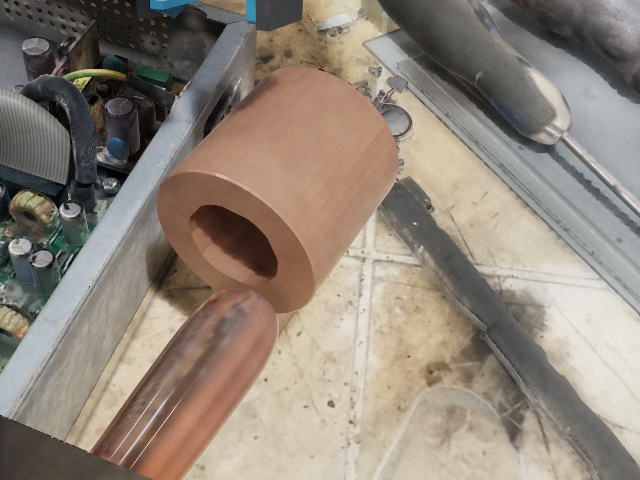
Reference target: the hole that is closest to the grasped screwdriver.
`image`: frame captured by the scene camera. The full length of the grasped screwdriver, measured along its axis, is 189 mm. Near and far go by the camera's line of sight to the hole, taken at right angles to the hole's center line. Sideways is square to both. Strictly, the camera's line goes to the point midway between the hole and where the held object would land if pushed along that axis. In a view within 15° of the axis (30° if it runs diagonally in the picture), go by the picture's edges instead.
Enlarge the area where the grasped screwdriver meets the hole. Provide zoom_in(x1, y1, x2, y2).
zoom_in(40, 90, 390, 440)
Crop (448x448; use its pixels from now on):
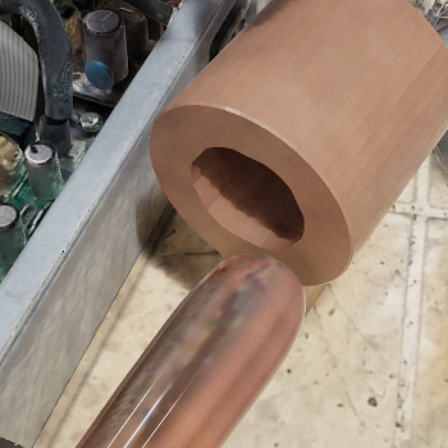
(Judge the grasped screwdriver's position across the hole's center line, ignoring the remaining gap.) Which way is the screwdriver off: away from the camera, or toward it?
away
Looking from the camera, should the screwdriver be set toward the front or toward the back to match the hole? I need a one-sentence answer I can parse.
It should be set toward the front.
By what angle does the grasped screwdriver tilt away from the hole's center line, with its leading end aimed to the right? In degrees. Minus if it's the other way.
-1
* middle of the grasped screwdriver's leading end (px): (277, 273)
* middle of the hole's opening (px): (247, 200)
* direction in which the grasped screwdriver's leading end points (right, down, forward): [0.48, -0.66, 0.58]
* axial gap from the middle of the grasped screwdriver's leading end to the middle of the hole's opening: 6.0 mm
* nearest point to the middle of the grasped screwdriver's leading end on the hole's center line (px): (230, 219)
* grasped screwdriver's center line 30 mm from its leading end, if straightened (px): (195, 381)
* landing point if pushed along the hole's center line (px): (292, 254)
